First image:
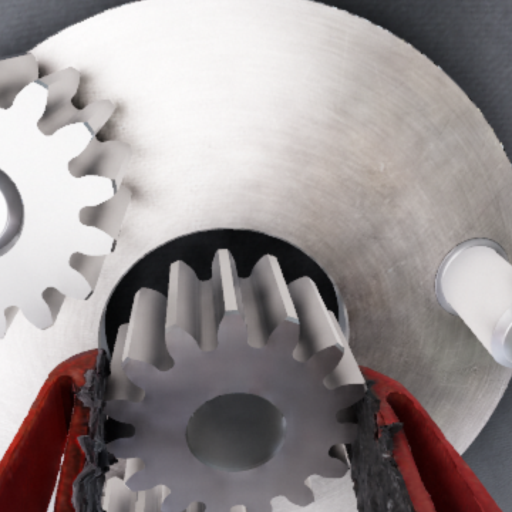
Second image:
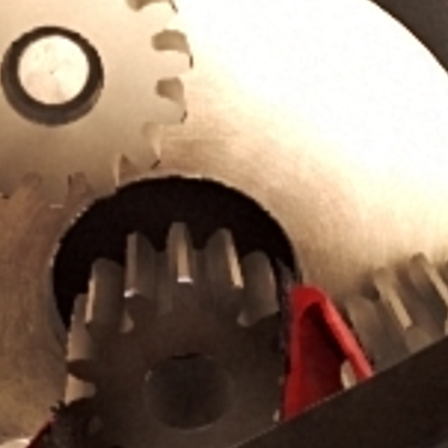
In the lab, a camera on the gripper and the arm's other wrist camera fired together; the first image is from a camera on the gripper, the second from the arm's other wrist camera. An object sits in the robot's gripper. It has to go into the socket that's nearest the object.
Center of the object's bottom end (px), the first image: [228, 352]
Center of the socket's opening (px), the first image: [224, 347]
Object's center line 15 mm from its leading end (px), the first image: [232, 396]
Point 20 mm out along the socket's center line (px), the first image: [230, 405]
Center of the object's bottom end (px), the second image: [182, 324]
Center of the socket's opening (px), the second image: [175, 298]
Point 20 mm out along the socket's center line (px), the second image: [177, 346]
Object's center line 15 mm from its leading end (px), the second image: [185, 363]
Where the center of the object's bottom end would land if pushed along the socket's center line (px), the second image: [181, 309]
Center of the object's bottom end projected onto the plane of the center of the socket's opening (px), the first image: [226, 335]
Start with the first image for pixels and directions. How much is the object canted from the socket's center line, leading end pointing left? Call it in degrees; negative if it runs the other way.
0
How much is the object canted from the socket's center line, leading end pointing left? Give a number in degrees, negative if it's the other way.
0
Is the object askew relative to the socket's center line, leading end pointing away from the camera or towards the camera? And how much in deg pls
1° away
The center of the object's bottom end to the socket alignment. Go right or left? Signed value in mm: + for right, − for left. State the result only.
-0.6
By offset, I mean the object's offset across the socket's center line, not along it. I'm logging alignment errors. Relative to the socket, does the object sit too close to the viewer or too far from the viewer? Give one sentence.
It sits too close to the viewer.
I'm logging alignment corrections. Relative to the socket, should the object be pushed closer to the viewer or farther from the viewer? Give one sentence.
It should be pushed farther from the viewer.
